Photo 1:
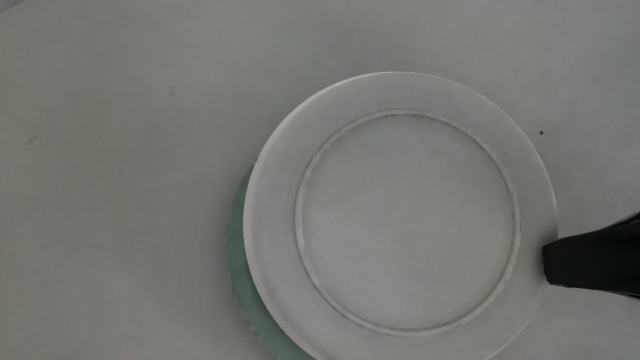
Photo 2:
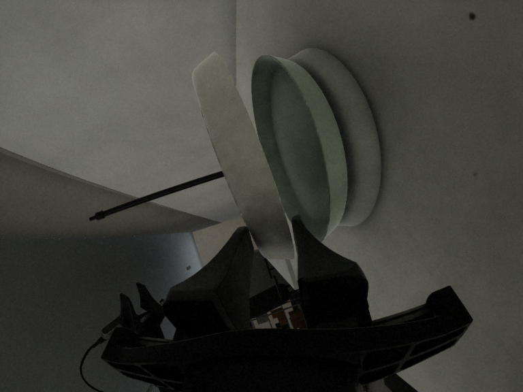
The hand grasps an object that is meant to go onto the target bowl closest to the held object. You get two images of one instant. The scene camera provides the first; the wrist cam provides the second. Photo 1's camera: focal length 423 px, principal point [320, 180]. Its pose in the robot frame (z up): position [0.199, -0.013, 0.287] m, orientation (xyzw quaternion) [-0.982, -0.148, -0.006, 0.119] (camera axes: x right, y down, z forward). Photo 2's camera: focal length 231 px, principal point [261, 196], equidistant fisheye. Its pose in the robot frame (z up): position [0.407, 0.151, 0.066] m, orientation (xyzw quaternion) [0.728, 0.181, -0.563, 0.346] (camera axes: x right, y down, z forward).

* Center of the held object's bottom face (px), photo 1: [399, 220]
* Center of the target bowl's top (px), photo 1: [366, 240]
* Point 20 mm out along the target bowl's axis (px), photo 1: [371, 237]
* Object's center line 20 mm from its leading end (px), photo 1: [406, 219]
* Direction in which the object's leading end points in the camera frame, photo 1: [-0.02, 0.14, 0.99]
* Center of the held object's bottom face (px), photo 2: [250, 156]
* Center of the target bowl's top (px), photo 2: [280, 152]
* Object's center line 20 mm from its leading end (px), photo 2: [228, 165]
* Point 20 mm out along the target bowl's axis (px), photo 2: [260, 158]
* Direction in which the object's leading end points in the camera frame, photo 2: [0.93, -0.37, 0.06]
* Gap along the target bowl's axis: 31.4 mm
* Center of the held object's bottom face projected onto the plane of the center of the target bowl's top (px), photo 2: [284, 147]
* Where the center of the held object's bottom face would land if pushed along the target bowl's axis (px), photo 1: [388, 227]

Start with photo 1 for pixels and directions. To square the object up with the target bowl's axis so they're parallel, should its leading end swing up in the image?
No

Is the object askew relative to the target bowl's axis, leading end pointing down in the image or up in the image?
Up

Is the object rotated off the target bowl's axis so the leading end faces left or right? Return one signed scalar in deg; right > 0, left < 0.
1

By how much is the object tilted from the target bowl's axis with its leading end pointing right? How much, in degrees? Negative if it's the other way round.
1

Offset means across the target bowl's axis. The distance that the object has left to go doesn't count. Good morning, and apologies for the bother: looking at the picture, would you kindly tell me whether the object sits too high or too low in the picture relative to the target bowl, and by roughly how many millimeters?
Too high, by 9.0 mm

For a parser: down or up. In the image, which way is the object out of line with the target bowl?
up

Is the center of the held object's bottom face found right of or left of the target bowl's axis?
Right

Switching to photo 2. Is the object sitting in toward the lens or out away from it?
in

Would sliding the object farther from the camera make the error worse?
No
